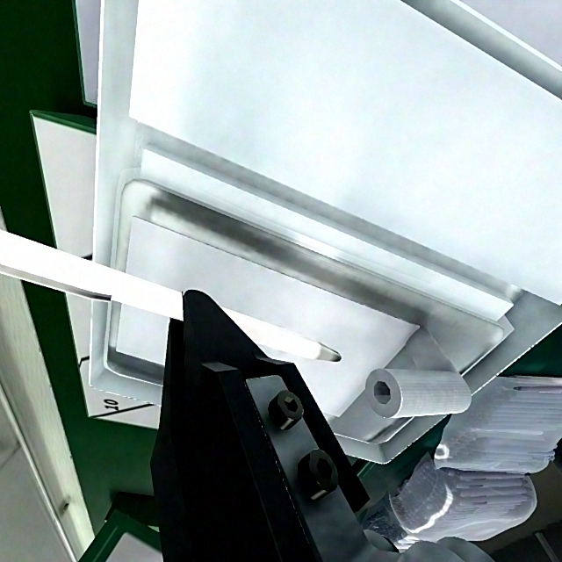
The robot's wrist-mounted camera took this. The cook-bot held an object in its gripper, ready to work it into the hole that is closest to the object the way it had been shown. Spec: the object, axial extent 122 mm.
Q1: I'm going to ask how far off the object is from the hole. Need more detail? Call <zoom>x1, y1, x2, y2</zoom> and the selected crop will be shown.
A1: <zoom>240, 280, 400, 440</zoom>
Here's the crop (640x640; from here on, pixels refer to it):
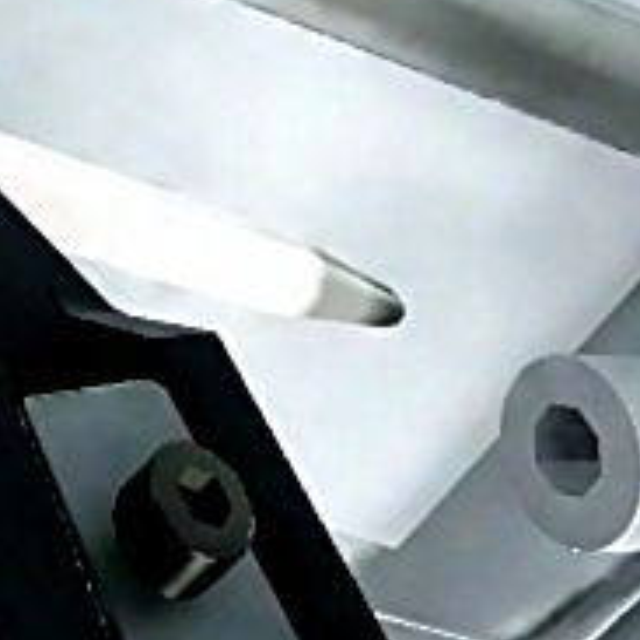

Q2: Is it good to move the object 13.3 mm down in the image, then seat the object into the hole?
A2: No. Tilt the object's rear end 10 degrees down in the image and 7 degrees farther from the camera, pivoting on its leading end. Then make that move, and push it straight in.

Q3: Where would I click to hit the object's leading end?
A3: [395, 312]

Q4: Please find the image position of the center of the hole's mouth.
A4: [566, 449]

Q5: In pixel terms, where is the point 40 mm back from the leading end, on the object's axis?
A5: [66, 203]

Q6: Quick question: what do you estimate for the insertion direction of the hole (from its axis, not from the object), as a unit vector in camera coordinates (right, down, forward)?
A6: [0.89, 0.18, 0.42]

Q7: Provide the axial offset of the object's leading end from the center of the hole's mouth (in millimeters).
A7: 22.8 mm

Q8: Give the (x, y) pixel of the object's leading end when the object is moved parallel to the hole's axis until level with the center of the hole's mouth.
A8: [553, 321]
